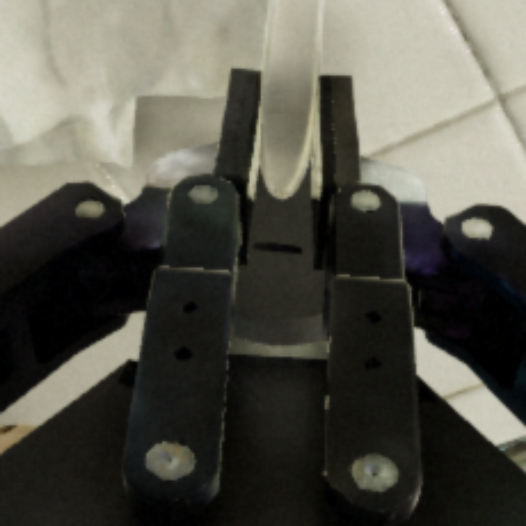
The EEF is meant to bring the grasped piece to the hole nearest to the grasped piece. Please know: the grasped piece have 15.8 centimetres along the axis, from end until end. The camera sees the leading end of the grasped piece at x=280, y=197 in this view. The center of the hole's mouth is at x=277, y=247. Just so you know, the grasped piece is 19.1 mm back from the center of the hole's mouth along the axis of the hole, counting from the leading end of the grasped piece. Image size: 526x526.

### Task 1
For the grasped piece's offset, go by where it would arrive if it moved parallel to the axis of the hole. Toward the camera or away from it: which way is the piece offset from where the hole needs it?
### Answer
Toward
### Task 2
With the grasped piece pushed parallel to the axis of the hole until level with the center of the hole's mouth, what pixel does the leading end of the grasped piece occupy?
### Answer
x=276, y=259
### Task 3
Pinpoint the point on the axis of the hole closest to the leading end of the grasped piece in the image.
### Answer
x=281, y=185
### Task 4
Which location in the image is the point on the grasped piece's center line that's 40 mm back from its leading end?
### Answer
x=292, y=41
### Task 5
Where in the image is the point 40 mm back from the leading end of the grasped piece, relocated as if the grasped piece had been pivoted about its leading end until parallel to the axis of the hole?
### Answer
x=290, y=43
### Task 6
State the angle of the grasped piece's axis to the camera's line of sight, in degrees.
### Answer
51°
